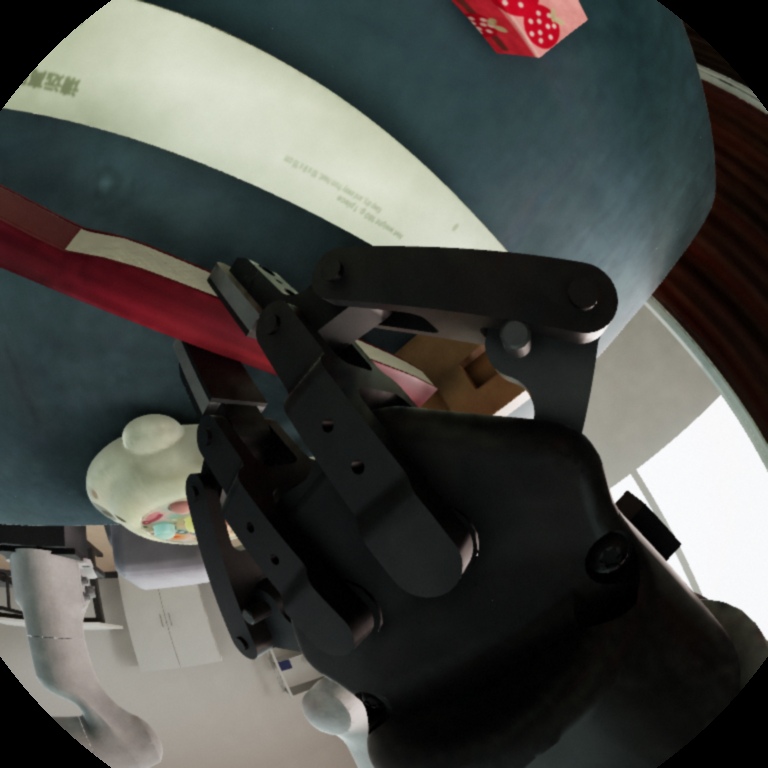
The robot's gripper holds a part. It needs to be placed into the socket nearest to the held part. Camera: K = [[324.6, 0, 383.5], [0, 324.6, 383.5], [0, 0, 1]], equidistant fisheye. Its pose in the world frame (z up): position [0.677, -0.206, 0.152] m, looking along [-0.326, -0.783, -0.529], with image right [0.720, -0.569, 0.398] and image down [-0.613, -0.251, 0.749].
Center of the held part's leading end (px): x=412, y=396
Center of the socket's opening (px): x=421, y=412
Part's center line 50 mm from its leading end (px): x=368, y=377
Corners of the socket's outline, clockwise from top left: x=395, y=413, x=433, y=383, x=450, y=410, x=409, y=440
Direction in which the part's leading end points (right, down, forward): [0.55, 0.23, 0.80]
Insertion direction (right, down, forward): [0.57, 0.25, 0.78]
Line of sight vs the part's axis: 31°
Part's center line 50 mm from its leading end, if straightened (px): x=366, y=376
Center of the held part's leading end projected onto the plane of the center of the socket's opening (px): x=426, y=402
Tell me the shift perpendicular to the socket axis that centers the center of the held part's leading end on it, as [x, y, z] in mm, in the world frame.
[-6.8, 0.0, 3.5]
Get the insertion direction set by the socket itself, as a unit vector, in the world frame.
[0.00, -1.00, 0.00]
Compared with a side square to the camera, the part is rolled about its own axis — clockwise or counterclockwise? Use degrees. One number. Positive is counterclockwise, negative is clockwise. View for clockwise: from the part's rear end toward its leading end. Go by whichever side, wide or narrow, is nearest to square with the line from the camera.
-25
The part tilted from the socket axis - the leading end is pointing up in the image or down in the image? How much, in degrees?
0°
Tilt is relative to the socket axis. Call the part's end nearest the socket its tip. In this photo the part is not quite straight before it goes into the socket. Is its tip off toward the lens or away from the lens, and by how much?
Away from the lens, 2°
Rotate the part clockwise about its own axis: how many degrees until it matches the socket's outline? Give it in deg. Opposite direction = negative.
8
